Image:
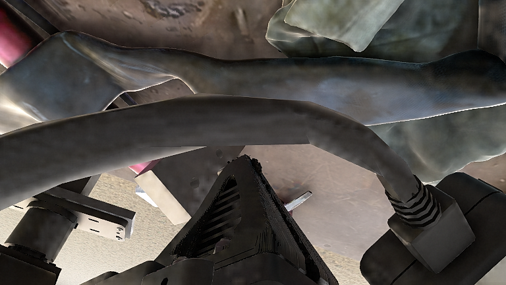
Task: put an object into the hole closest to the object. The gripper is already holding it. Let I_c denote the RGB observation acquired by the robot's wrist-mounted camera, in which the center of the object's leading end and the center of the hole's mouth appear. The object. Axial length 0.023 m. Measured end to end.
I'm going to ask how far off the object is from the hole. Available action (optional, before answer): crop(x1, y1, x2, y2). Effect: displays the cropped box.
crop(140, 120, 240, 220)
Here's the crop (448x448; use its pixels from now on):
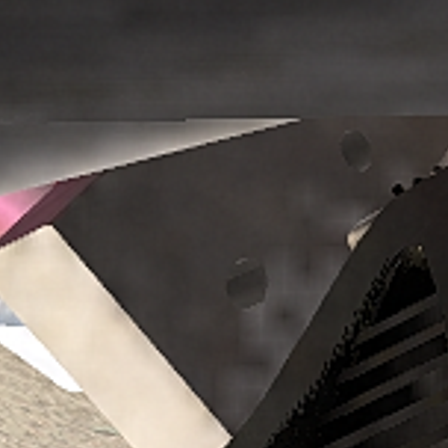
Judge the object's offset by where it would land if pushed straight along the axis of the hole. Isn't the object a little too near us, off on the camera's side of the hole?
No
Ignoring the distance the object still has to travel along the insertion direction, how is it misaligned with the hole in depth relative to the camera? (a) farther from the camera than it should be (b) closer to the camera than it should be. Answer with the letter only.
a
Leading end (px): (357, 240)
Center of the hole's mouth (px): (248, 284)
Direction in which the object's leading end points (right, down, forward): [-0.73, 0.32, 0.60]
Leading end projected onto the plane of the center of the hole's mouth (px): (258, 280)
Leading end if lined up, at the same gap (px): (347, 244)
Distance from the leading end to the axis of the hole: 2.1 mm
